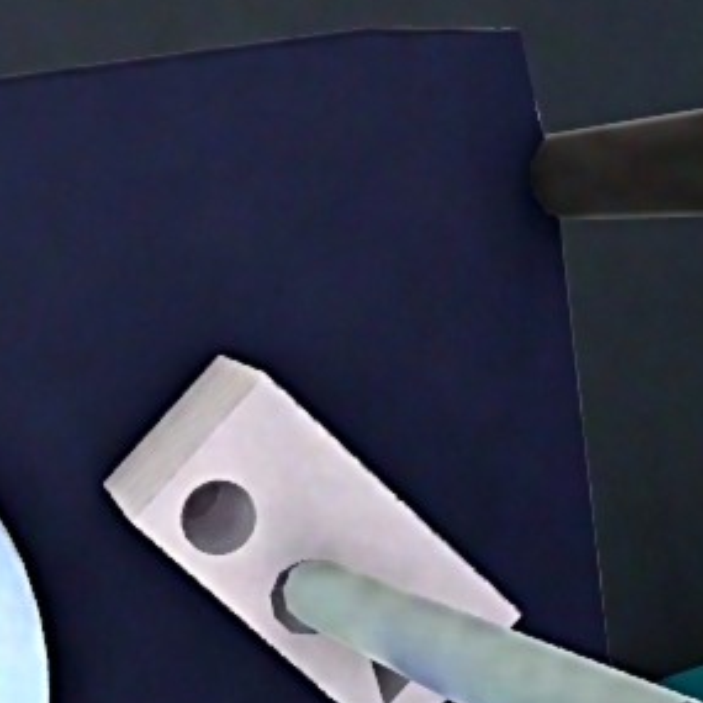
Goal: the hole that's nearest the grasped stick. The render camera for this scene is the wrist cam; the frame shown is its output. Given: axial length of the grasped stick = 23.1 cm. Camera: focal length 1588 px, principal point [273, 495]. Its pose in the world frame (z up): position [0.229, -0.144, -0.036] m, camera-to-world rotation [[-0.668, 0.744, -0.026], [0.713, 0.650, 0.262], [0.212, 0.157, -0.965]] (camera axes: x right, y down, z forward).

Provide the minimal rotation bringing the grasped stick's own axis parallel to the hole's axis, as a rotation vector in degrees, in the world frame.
[0, 6, 0]
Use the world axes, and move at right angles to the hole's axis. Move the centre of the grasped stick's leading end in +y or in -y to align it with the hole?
+y
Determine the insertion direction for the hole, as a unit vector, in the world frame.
[0.00, 0.00, -1.00]
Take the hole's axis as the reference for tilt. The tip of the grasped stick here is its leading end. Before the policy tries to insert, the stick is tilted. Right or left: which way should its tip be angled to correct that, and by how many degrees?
Right, 4 degrees
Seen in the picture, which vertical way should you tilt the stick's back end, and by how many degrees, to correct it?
Down, 4°
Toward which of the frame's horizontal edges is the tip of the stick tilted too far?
Toward the bottom edge
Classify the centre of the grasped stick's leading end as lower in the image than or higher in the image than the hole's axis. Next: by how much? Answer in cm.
0.3 cm higher
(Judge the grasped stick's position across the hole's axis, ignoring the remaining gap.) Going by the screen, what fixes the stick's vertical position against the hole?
Bring it lower
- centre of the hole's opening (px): [308, 597]
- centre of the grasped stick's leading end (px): [315, 591]
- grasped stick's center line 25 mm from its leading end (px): [359, 611]
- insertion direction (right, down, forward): [-0.21, -0.16, 0.96]
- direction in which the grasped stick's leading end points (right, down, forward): [-0.29, -0.08, 0.95]
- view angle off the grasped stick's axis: 20 degrees
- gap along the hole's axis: 0.7 cm
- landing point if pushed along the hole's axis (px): [307, 584]
